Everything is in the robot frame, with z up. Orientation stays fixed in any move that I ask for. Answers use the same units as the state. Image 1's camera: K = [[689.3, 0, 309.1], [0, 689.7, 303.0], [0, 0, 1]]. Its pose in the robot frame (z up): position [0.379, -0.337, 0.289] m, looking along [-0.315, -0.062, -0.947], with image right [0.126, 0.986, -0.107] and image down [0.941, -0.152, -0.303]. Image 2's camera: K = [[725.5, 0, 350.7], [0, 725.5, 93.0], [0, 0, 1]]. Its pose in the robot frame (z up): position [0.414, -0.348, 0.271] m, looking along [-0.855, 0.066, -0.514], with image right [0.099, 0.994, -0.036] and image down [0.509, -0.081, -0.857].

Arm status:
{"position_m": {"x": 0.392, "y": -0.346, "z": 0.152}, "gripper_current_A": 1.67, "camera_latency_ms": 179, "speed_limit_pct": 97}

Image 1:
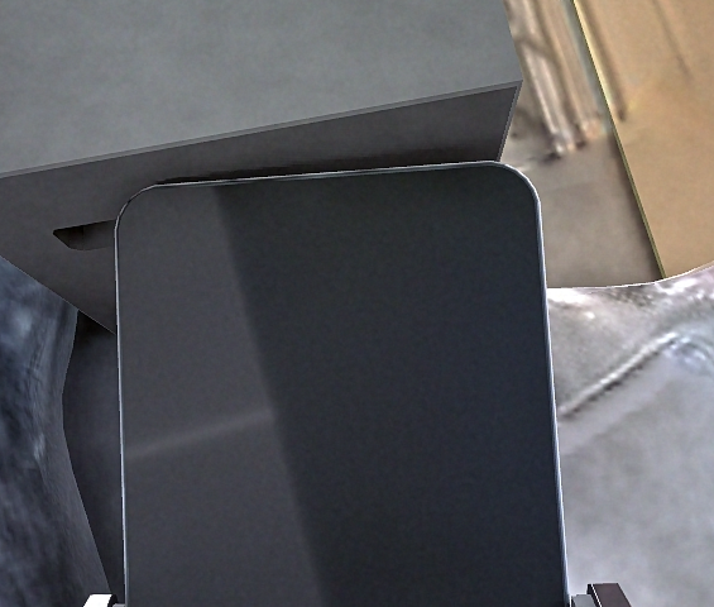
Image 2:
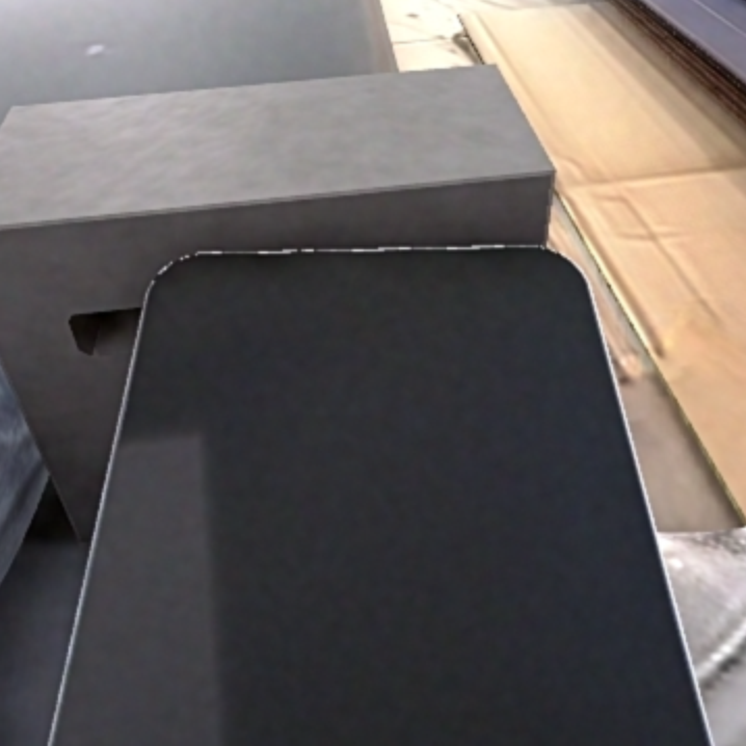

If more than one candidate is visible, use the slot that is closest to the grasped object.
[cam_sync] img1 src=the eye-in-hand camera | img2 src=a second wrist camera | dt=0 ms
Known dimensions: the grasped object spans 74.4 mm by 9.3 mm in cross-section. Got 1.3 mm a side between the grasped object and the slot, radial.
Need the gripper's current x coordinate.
0.392 m
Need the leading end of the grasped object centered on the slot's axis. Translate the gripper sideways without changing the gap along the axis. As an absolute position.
{"x": 0.392, "y": -0.363, "z": 0.136}
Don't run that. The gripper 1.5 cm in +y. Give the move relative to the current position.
{"x": 0.000, "y": 0.015, "z": 0.000}
